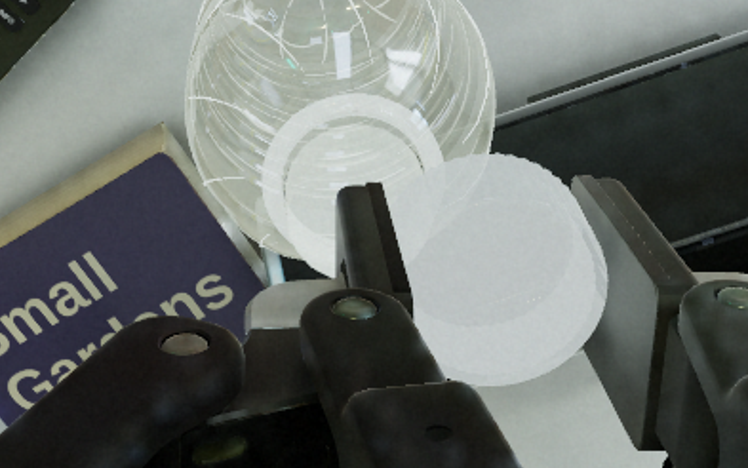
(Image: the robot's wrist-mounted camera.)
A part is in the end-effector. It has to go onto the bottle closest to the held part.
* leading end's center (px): (481, 247)
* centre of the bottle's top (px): (360, 217)
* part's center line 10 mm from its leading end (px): (494, 283)
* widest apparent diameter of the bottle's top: 148 px
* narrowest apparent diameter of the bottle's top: 132 px
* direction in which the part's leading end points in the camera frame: [-0.02, -0.38, 0.92]
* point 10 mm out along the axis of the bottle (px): (365, 244)
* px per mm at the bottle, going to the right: 6.1
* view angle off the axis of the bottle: 26°
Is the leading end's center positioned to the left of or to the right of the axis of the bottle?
right
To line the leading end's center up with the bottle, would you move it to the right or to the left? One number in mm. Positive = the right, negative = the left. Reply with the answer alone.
-16
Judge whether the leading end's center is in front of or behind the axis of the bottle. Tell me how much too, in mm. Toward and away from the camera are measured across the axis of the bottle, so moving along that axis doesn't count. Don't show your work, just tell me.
in front, 3 mm
